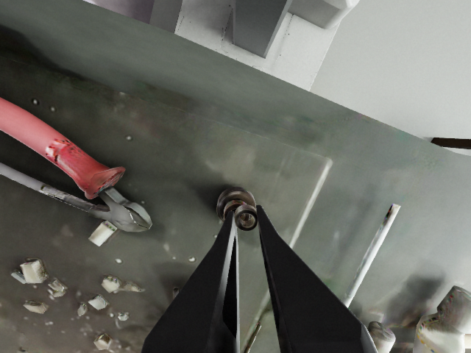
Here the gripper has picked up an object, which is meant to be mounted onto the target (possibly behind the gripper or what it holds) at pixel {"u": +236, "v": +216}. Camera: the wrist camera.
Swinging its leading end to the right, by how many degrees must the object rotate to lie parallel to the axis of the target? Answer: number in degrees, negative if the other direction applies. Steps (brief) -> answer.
Leading end at [246, 214]
10 mm back along its center line: [246, 221]
If it were straight, that would be at [247, 221]
The difference has a component of 1.0 px to the left
At about 1.56 px/mm, that's 1.0 / 1.56 = 0.6 mm
Its back end leans asin(0.6 / 10) = 3° that way, so its leading end points to the right
=> -3
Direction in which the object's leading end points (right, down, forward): [0.05, -0.26, 0.96]
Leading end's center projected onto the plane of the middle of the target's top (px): [245, 213]
